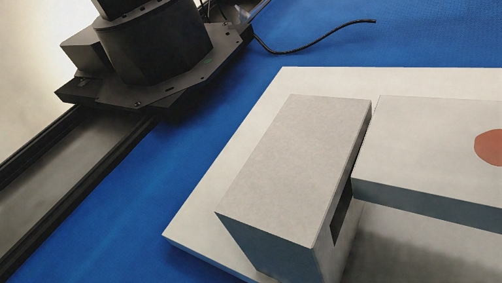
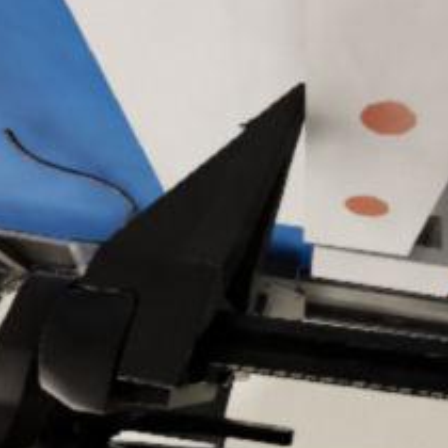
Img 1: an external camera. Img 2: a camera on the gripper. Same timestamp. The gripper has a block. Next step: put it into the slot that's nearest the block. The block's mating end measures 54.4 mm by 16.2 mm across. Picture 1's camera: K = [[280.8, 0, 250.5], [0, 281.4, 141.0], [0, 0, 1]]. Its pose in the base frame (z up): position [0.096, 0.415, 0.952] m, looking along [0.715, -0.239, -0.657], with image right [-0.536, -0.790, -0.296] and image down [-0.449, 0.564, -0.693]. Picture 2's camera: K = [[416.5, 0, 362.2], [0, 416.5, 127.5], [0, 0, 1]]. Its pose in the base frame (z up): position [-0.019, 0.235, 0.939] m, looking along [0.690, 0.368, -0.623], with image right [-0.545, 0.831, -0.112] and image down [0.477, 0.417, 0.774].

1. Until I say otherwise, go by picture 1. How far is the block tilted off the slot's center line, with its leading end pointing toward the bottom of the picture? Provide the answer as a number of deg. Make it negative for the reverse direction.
1
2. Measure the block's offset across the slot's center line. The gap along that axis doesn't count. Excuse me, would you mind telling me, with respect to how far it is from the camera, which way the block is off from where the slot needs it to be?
Too far from the camera
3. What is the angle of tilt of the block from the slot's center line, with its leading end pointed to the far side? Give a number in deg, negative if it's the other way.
0
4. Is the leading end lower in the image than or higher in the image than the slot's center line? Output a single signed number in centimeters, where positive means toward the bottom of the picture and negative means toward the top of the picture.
-2.09
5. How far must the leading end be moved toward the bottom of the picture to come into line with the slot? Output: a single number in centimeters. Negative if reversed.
2.09
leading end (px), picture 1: [367, 143]
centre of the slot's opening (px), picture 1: [351, 184]
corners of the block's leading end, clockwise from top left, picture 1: [379, 94], [379, 117], [353, 198], [350, 177]
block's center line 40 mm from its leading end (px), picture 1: [470, 157]
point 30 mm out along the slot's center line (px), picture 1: [423, 201]
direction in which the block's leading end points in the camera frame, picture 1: [-0.83, -0.14, 0.54]
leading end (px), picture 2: [357, 234]
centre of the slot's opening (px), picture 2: [391, 224]
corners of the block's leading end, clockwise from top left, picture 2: [309, 213], [407, 227], [406, 256], [303, 242]
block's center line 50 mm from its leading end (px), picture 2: [369, 188]
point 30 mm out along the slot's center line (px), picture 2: [402, 198]
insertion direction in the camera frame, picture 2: [-0.13, 0.61, 0.78]
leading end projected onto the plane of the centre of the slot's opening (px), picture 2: [356, 236]
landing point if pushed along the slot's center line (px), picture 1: [361, 142]
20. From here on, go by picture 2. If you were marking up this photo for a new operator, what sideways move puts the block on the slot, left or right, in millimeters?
Right, 15.5 mm
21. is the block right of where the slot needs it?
no
